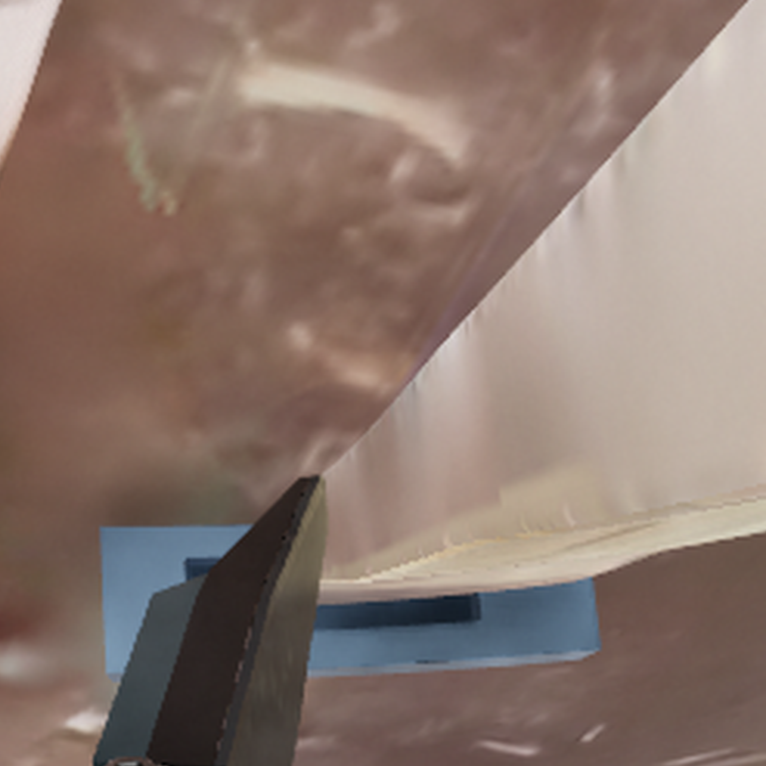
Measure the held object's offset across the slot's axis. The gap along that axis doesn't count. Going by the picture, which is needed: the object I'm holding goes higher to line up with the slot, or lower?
lower

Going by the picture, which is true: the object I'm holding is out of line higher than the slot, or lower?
higher

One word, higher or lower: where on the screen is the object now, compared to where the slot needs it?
higher

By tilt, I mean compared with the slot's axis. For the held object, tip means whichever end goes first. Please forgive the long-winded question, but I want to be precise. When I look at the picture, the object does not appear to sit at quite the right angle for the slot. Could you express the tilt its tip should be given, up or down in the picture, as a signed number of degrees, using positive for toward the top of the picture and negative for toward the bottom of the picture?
-6°

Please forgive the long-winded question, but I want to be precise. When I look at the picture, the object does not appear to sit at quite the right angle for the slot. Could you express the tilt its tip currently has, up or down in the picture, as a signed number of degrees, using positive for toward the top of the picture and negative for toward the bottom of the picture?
+6°

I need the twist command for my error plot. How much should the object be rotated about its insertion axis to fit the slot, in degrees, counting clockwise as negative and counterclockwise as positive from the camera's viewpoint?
-2°

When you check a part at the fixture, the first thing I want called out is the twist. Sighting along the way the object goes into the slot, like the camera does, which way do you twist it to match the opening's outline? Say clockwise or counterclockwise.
clockwise

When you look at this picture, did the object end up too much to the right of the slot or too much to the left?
right

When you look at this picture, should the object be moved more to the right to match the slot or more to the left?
left
